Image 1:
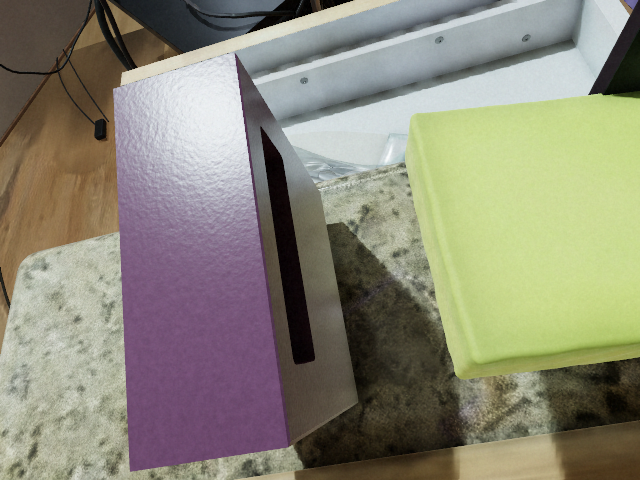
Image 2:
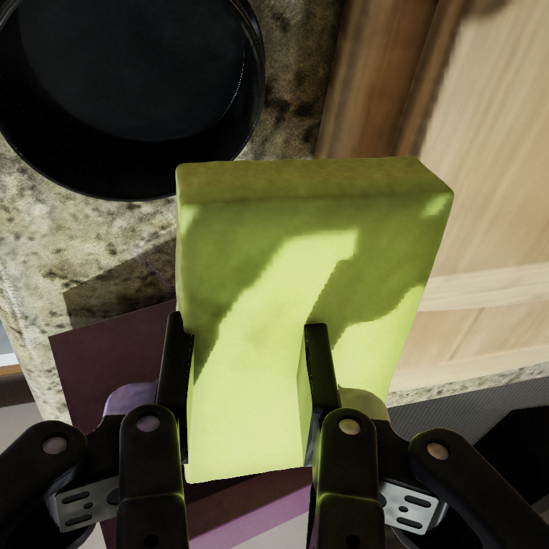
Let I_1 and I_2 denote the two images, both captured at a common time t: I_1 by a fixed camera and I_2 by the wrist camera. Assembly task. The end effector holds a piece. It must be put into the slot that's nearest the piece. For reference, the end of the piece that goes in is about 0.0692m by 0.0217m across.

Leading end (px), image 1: [427, 239]
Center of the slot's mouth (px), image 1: [287, 244]
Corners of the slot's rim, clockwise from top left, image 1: [258, 121], [283, 157], [316, 363], [293, 364]
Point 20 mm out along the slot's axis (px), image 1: [348, 230]
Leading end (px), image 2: [275, 447]
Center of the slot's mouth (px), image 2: [219, 459]
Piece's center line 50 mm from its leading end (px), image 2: [289, 355]
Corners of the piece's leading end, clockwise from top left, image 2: [181, 438], [349, 412], [368, 457], [188, 489]
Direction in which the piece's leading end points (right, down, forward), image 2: [-0.09, 0.78, 0.62]
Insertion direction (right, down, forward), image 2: [-0.11, 0.65, 0.75]
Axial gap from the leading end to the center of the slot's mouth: 0.041 m
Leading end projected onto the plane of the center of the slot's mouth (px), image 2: [265, 488]
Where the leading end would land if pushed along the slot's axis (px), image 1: [274, 273]

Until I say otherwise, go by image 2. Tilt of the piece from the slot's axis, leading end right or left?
Right

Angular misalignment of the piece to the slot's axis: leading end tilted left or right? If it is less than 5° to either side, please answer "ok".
ok

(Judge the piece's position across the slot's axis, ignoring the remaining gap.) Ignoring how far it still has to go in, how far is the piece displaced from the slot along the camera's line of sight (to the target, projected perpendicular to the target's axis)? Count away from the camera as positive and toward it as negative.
-9 mm

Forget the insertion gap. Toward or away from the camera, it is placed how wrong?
Too much toward the camera

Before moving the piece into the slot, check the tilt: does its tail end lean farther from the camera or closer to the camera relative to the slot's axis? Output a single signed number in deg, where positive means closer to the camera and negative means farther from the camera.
-10

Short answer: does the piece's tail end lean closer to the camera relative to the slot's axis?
No

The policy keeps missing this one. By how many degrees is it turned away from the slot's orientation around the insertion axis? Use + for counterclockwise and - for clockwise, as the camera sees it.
-13°

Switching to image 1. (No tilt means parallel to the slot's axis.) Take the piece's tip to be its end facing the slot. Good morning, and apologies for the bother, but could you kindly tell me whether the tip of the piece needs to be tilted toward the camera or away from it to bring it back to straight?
Away
